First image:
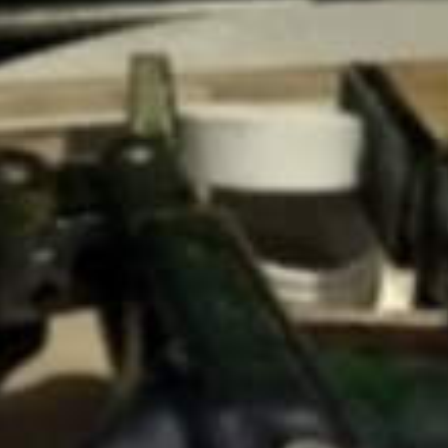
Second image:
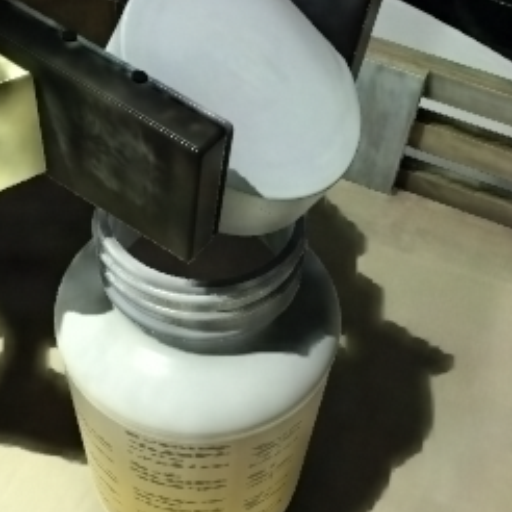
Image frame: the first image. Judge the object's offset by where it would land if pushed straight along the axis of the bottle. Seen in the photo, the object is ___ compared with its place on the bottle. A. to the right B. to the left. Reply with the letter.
B
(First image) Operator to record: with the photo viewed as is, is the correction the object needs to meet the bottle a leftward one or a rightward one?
Rightward
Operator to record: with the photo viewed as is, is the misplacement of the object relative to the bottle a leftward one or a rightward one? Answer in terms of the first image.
Leftward
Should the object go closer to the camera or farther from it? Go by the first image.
Farther
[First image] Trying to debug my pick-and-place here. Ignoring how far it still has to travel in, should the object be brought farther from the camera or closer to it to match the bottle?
Farther
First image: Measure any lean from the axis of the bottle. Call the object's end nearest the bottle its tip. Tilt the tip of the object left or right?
Left
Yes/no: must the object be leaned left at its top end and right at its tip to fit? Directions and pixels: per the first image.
no
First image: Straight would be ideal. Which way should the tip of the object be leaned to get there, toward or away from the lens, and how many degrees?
Away from the lens, 27°
